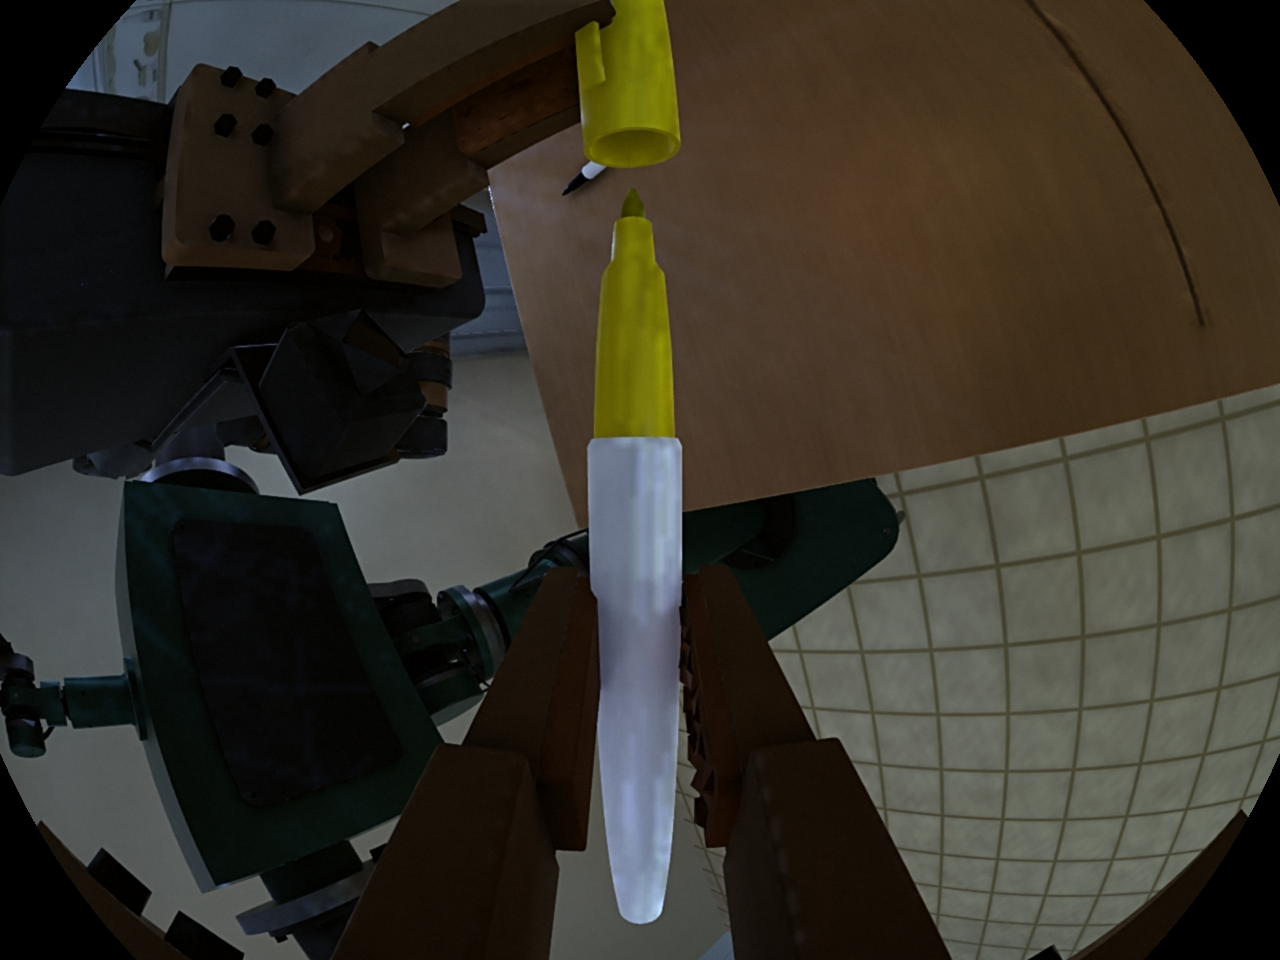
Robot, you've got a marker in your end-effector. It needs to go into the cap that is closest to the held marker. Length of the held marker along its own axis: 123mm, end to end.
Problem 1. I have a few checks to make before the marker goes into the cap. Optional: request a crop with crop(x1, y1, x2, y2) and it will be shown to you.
crop(490, 80, 780, 370)
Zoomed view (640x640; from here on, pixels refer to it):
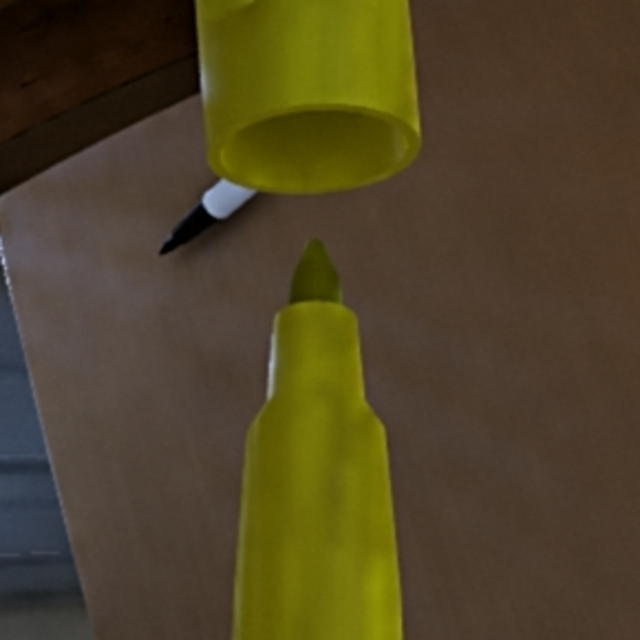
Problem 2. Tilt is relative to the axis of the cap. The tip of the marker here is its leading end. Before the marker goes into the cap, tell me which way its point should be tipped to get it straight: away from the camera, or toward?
Toward
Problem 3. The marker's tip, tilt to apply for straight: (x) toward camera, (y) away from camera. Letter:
x
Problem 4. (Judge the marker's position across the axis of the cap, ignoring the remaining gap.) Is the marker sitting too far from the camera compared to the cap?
Yes
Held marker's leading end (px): [315, 242]
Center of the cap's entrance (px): [313, 152]
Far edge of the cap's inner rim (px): [316, 188]
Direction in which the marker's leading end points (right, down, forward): [-0.01, -1.00, -0.04]
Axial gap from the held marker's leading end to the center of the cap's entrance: 4.8 mm
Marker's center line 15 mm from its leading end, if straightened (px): [331, 459]
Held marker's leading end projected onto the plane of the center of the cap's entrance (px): [310, 180]
